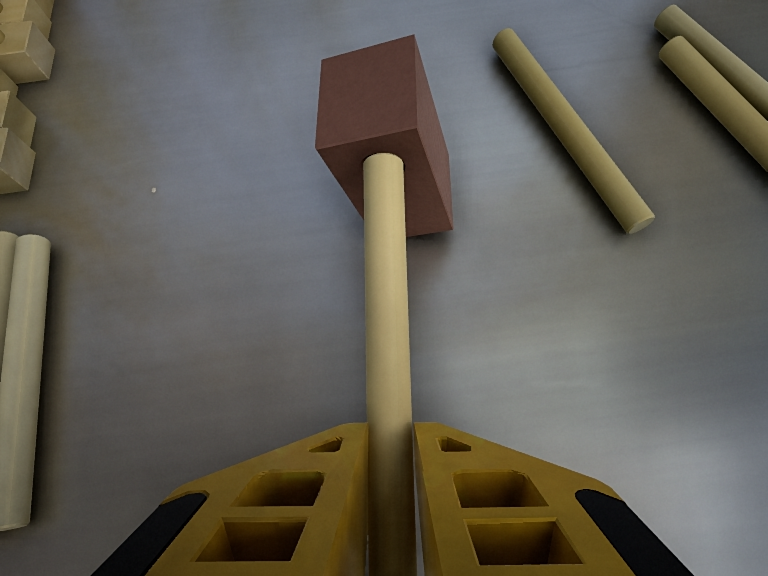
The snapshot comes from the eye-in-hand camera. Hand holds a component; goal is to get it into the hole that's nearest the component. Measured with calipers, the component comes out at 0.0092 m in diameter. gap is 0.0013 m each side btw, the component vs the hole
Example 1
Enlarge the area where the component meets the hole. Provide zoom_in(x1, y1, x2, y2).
zoom_in(200, 30, 510, 340)
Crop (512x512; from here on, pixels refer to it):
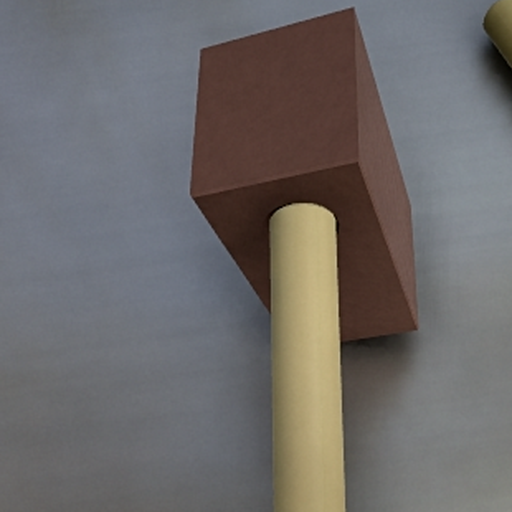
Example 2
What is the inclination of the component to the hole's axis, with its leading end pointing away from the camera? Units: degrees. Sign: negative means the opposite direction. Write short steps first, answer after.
If it were straight, the component would be seen about 52° from end-on
It's seen about 62° from end-on
Its tail end leans 62 - 52 = 10° farther from the camera, so its leading end points closer to the camera
Final answer: -10
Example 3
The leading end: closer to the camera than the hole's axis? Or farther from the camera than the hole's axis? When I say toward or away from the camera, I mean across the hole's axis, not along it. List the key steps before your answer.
Leading end at [302, 218], hole at [301, 227]
Gap along the axis ≈ 5.1 mm
Pushed straight in, it lands at [302, 188]
Its miss has a component of 38.9 px closer to the camera
Scale that way ≈ 4.42 px/mm
Offset = 38.9 / 4.42 = 8.8 mm
Final answer: Closer
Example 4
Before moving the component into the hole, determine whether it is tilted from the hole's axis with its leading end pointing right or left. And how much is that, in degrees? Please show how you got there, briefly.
Leading end at [302, 218]
30 mm back along its center line: [307, 427]
If it were straight, that would be at [301, 414]
The difference has a component of 5.9 px right
At about 7.86 px/mm, that's 5.9 / 7.86 = 0.8 mm
Its tail end leans asin(0.8 / 30) = 2° that way, so its leading end points left
Final answer: Left, 2°
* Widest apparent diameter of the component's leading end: 65 px
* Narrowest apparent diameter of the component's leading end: 32 px
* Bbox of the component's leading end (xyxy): [269, 201, 334, 233]
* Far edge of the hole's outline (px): [300, 251]
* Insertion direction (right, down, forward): [0.00, -0.92, 0.39]
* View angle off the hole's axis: 52°
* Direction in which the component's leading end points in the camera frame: [-0.02, -0.97, 0.23]
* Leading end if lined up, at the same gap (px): [300, 255]
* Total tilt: 10°
